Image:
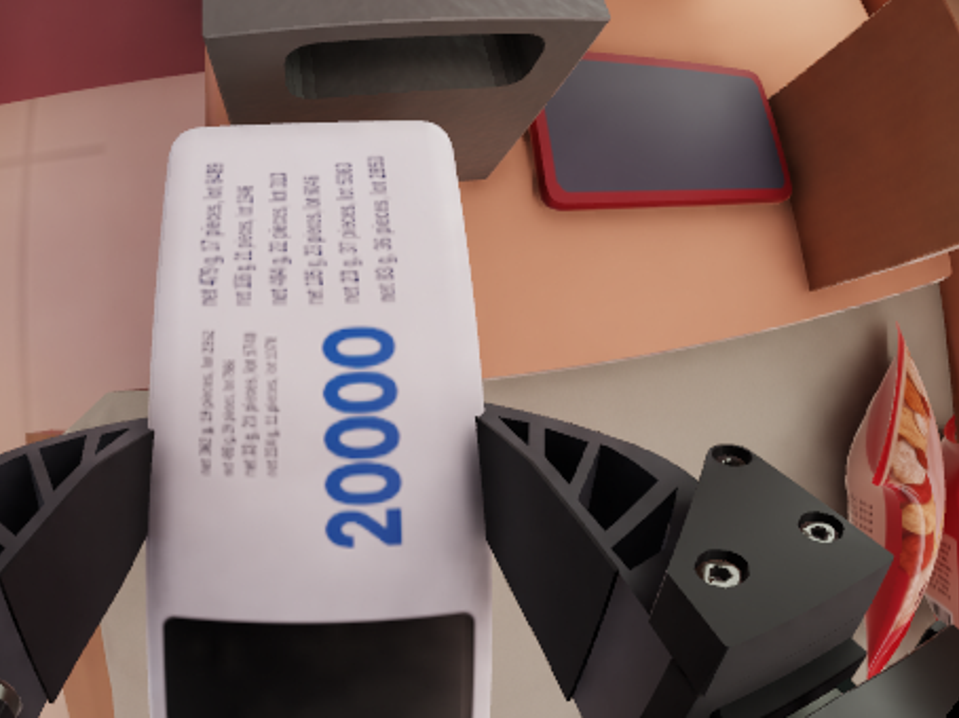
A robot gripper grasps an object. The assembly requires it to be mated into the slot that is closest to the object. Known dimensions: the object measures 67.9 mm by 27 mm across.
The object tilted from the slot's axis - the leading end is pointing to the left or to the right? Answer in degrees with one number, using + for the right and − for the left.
3

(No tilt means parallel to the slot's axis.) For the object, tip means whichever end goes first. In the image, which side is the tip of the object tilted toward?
Right

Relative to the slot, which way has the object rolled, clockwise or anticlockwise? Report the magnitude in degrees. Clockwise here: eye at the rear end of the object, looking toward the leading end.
0°

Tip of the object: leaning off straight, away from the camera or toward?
Away

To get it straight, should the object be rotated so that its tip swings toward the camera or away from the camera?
Toward the camera

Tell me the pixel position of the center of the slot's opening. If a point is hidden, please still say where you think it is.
(417, 66)

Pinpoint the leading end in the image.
(310, 140)

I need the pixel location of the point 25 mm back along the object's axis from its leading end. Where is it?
(312, 232)

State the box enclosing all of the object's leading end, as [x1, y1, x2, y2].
[182, 115, 436, 164]

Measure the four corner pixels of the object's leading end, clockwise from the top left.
(182, 123), (436, 115), (424, 158), (198, 164)

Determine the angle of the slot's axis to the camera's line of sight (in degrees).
60°

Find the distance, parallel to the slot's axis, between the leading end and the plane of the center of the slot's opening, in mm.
17.2 mm

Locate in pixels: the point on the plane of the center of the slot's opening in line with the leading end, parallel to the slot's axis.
(303, 81)

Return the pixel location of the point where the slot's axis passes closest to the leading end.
(429, 125)
